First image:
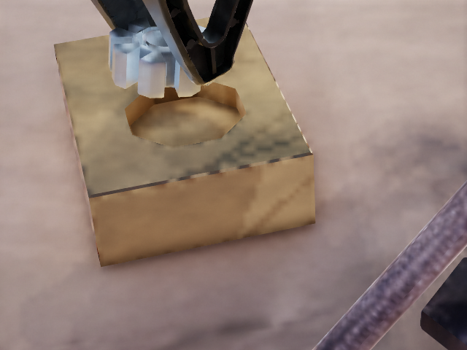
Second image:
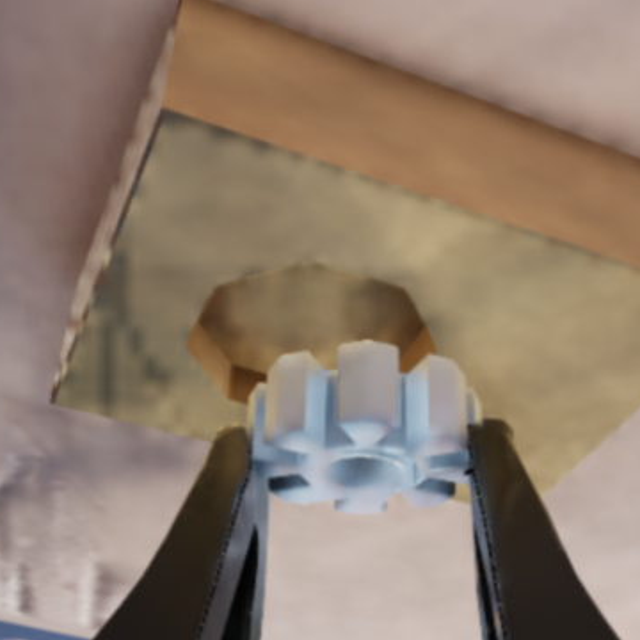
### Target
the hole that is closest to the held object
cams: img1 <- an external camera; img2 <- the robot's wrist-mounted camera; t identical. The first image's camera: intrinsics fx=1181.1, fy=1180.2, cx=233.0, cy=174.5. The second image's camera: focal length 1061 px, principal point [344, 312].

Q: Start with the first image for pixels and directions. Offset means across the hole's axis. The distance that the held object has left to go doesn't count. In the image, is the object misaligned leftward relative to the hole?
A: Yes
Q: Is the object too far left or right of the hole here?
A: left
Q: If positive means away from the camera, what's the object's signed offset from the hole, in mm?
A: +5.8 mm
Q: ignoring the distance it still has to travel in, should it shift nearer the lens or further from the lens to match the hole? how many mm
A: nearer the lens, 5.8 mm
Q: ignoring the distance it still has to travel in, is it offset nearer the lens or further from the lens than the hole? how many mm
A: further from the lens, 5.8 mm
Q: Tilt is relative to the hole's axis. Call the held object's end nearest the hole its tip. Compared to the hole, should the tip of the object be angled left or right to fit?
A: Right.
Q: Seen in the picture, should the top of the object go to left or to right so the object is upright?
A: left
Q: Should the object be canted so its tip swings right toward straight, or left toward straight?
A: Right
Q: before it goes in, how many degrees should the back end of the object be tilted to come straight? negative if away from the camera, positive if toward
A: +4.2°
